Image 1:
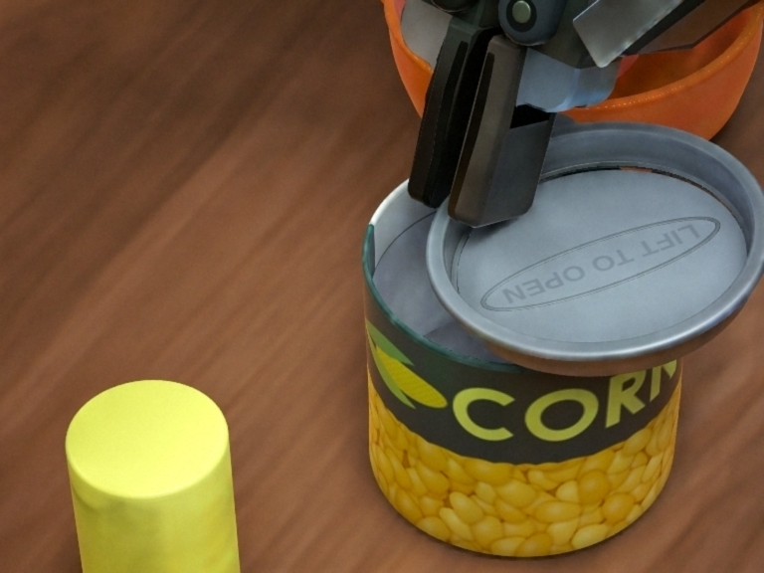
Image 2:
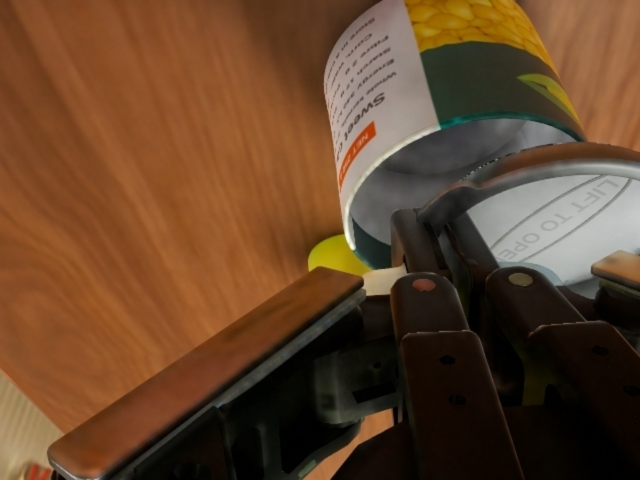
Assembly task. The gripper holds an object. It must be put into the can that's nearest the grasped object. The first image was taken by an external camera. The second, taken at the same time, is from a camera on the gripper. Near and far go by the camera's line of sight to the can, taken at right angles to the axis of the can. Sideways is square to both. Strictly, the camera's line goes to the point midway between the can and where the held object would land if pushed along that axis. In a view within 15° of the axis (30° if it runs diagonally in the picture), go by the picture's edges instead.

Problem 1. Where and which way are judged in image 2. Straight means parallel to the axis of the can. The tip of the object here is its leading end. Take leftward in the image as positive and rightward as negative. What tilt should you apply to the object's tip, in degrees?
7°
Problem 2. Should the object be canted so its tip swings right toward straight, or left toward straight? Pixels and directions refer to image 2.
Left
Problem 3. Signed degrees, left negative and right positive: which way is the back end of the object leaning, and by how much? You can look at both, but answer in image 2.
-7°
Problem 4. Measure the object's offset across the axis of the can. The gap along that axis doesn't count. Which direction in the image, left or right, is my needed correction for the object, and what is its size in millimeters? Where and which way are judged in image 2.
Left, 16 mm
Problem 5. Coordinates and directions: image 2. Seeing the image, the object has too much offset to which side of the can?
The right
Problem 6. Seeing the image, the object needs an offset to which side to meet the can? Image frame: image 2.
The left
